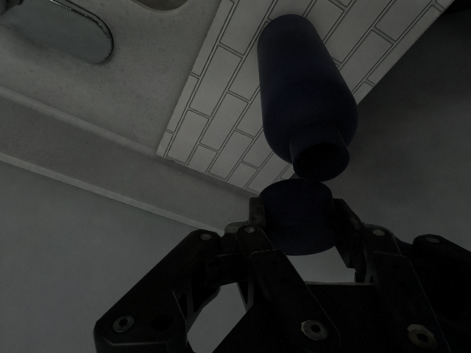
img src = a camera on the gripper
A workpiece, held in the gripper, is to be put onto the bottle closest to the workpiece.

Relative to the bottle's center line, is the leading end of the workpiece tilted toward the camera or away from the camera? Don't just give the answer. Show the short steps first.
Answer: If it were straight, the workpiece would be seen about 48° from end-on
It's seen about 59° from end-on
Its back end leans 59 - 48 = 11° away from the camera, so its leading end points toward the camera
=> Toward
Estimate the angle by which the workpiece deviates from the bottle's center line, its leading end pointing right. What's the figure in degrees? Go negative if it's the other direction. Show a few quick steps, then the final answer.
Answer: Leading end at [294, 198]
20 mm back along its center line: [297, 229]
If it were straight, that would be at [298, 225]
The difference has a component of 2.4 px left
At about 1.88 px/mm, that's 2.4 / 1.88 = 1.3 mm
Its back end leans asin(1.3 / 20) = 4° that way, so its leading end points right
=> +4
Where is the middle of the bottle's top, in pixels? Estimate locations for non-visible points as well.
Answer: [320, 162]
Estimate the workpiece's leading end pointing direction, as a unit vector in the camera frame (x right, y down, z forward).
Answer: [0.03, -0.81, 0.58]
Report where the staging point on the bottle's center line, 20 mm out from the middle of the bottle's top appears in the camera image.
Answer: [327, 183]
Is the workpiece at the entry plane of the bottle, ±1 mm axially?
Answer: No
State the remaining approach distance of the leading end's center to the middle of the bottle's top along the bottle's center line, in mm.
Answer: 31.6 mm
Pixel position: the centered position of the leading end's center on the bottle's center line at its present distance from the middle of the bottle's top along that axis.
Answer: [331, 197]
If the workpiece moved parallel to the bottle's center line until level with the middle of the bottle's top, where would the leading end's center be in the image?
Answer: [288, 163]
